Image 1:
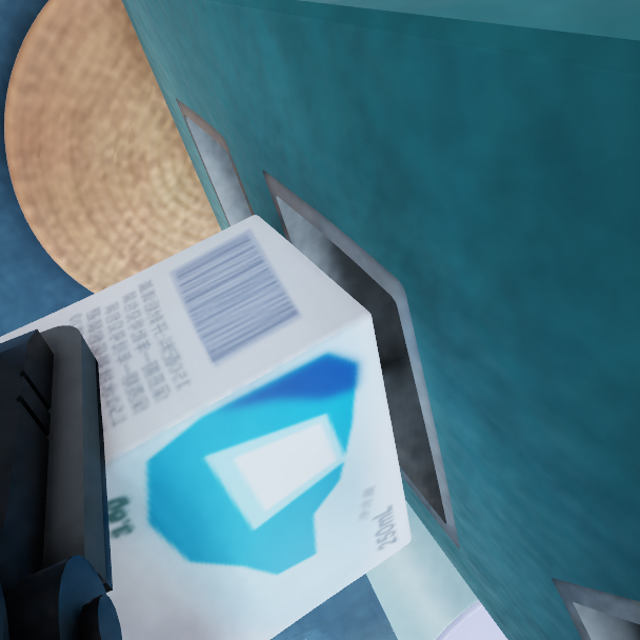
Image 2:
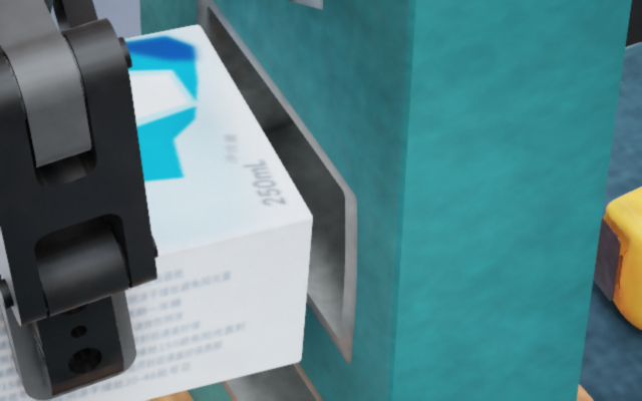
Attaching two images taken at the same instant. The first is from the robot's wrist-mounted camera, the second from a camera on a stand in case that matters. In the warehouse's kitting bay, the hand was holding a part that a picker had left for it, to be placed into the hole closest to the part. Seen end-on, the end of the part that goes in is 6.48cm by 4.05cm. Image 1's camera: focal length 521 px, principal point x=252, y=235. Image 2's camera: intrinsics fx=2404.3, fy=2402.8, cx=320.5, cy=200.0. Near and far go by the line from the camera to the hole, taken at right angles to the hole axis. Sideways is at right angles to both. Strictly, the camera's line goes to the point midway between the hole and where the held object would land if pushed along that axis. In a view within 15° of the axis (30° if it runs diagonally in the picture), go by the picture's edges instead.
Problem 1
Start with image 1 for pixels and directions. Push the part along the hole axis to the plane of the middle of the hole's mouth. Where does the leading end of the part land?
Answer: x=359, y=363

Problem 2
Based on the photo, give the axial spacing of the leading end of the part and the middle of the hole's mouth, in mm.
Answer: 5.7

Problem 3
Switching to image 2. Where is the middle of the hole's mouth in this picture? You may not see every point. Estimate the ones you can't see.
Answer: x=273, y=169

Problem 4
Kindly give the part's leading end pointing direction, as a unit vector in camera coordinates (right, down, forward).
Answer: [0.92, -0.21, 0.32]

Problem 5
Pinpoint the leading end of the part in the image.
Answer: x=251, y=188

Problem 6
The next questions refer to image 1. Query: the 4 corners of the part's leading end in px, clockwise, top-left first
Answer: x=256, y=210, x=377, y=315, x=415, y=542, x=314, y=409

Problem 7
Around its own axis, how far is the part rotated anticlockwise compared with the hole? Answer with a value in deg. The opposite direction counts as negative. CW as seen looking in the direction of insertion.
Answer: 0

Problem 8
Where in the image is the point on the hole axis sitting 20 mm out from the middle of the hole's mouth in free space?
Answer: x=275, y=412

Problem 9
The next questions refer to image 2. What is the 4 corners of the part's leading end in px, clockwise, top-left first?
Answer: x=200, y=18, x=315, y=215, x=303, y=363, x=195, y=164

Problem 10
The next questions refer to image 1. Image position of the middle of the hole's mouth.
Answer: x=361, y=361

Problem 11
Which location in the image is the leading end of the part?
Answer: x=336, y=376

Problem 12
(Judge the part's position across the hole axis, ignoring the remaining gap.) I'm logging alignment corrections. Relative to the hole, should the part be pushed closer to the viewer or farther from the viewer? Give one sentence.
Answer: It should be pushed closer to the viewer.

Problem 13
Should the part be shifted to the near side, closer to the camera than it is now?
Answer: Yes

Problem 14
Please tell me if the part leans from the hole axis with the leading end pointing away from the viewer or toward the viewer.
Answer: Away

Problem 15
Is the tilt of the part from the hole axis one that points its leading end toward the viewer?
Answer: No

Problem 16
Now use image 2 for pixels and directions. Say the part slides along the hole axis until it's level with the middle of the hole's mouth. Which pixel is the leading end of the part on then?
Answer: x=276, y=180

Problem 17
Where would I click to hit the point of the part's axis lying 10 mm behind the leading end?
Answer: x=205, y=198

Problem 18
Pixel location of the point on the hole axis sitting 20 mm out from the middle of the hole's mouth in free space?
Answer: x=183, y=197
